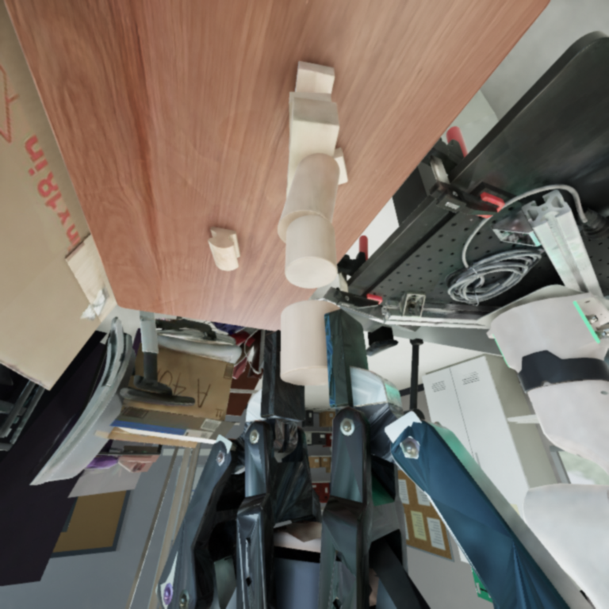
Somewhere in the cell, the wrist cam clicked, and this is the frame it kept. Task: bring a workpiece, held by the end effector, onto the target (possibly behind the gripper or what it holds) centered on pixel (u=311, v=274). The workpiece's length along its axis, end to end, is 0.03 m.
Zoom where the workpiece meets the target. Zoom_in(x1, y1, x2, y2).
zoom_in(220, 180, 450, 410)
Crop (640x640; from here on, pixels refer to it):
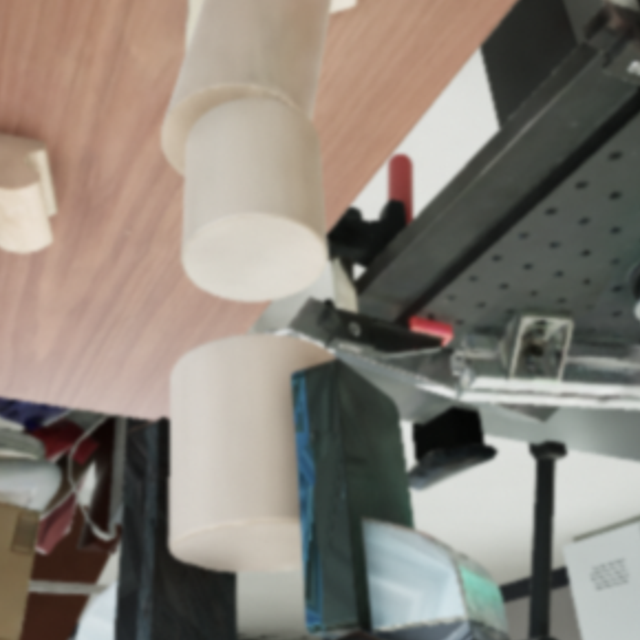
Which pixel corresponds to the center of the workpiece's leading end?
[255, 375]
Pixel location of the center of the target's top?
[255, 263]
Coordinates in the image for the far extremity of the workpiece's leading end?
[256, 411]
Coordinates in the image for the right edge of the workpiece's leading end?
[341, 371]
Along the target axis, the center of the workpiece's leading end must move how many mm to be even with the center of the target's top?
28.0 mm
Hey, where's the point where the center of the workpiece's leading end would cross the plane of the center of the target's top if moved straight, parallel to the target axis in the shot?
[253, 241]
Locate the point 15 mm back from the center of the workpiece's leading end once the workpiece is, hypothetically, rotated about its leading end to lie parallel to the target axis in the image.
[257, 459]
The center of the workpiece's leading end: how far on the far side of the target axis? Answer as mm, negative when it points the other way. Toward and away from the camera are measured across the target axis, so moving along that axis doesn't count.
-7.0
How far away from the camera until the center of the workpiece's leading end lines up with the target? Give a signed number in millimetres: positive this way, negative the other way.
7.0
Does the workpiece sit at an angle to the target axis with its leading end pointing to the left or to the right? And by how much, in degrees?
1° left
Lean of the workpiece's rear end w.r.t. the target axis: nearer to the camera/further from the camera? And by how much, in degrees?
0°
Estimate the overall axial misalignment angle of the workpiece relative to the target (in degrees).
1
